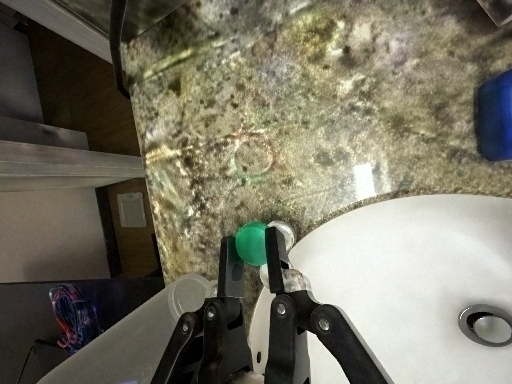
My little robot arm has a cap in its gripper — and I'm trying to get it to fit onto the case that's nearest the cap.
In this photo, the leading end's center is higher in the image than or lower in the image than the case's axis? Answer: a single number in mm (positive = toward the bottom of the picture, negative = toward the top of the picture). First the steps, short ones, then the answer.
Leading end at (257, 241), case at (277, 239)
Gap along the axis ≈ 21.8 mm
Pushed straight on, it lands at (265, 232)
Its miss has a component of 5.5 px toward the top of the picture
Scale that way ≈ 1.12 px/mm
Offset = 5.5 / 1.12 = 4.9 mm
=> -4.9

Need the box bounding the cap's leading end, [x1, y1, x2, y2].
[238, 221, 278, 261]

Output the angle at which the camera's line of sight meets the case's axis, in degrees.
24°

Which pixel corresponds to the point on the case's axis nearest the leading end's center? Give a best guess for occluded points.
(270, 249)
